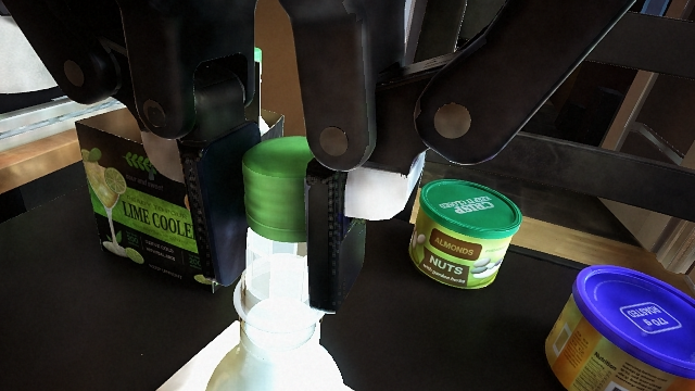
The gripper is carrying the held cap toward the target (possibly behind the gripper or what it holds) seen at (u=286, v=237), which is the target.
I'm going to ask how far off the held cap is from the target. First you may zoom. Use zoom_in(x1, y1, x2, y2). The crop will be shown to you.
zoom_in(200, 140, 400, 340)
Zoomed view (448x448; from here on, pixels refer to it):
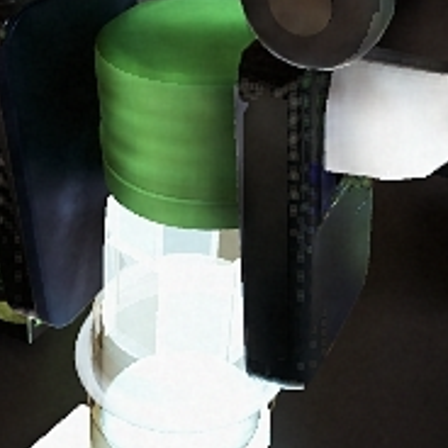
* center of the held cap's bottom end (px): [219, 166]
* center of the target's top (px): [194, 218]
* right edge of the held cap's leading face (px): [329, 164]
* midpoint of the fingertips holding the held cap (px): [194, 298]
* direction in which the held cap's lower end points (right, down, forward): [-0.03, 0.88, 0.48]
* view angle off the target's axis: 53.7 degrees
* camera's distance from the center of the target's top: 10.0 cm
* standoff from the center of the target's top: 3.8 mm
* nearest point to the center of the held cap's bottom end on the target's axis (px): [196, 190]
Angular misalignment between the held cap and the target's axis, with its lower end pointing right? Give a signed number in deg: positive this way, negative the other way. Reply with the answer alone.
+5.6
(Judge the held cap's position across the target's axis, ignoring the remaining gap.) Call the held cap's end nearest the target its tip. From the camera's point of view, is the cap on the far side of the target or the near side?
The far side
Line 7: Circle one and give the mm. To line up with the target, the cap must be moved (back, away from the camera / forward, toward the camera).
Forward, toward the camera, 5.2 mm
